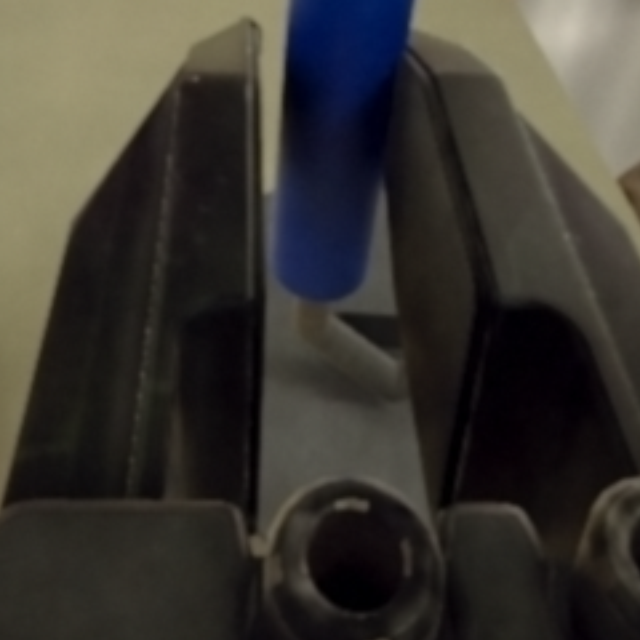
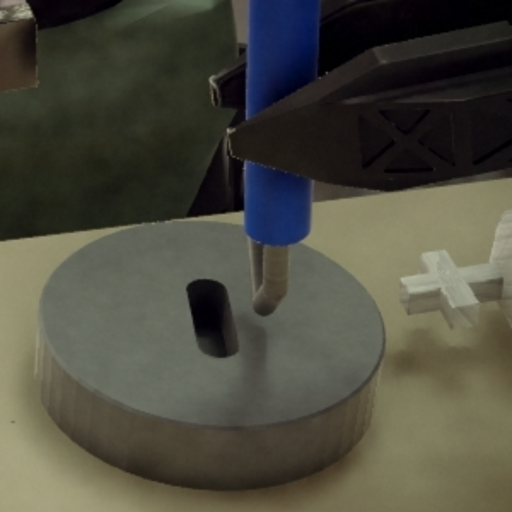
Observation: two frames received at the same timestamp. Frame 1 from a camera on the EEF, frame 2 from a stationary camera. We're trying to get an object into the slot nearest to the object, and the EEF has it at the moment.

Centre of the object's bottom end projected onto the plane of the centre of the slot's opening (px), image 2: (262, 326)
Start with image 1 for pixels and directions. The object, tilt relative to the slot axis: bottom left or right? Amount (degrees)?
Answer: 0 degrees
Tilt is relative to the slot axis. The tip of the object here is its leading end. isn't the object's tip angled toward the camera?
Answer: yes
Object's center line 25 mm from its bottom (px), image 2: (266, 210)
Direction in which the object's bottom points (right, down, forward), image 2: [0.01, 0.82, 0.57]
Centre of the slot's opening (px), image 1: (406, 341)
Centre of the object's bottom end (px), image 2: (264, 314)
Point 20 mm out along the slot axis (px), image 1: (422, 270)
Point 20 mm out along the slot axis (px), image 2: (221, 236)
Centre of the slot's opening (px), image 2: (212, 317)
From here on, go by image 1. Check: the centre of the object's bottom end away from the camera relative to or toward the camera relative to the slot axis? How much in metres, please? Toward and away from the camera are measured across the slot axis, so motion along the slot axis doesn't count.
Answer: 0.010 m toward
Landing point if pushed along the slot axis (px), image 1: (389, 403)
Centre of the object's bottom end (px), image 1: (391, 393)
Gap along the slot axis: 0.003 m
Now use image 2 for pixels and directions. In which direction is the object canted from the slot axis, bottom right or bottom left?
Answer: Right
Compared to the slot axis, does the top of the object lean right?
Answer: No
